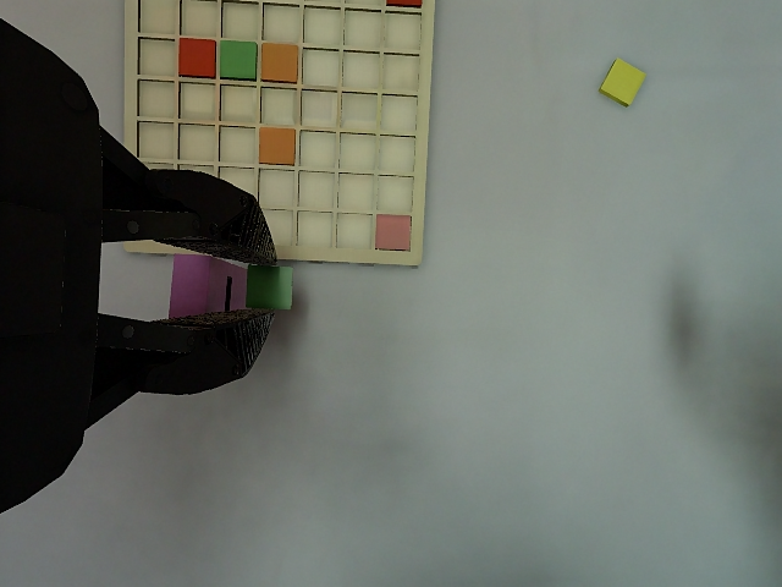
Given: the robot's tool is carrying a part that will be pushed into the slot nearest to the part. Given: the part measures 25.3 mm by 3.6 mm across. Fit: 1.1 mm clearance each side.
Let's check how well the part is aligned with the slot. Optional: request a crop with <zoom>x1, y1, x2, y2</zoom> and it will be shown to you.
<zoom>140, 180, 290, 330</zoom>
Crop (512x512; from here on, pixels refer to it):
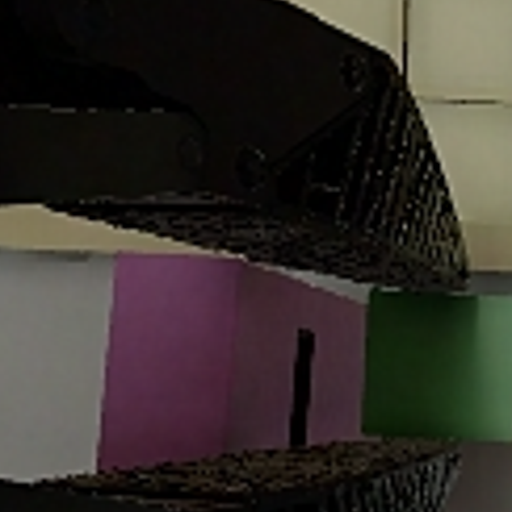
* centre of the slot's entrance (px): (299, 414)
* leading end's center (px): (367, 362)
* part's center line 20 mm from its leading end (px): (488, 368)
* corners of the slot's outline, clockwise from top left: (298, 334), (313, 338), (301, 491), (285, 492)
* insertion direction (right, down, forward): [-1.00, -0.05, -0.03]
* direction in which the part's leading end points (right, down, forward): [-0.99, -0.05, -0.16]
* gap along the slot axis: 13.3 mm
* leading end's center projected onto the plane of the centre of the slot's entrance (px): (289, 358)
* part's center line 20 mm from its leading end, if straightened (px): (484, 367)
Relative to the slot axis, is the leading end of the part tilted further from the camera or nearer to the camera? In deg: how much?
nearer, 8°
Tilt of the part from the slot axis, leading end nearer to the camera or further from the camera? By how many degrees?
nearer, 8°
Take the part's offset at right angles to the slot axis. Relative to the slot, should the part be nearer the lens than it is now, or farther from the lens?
Farther
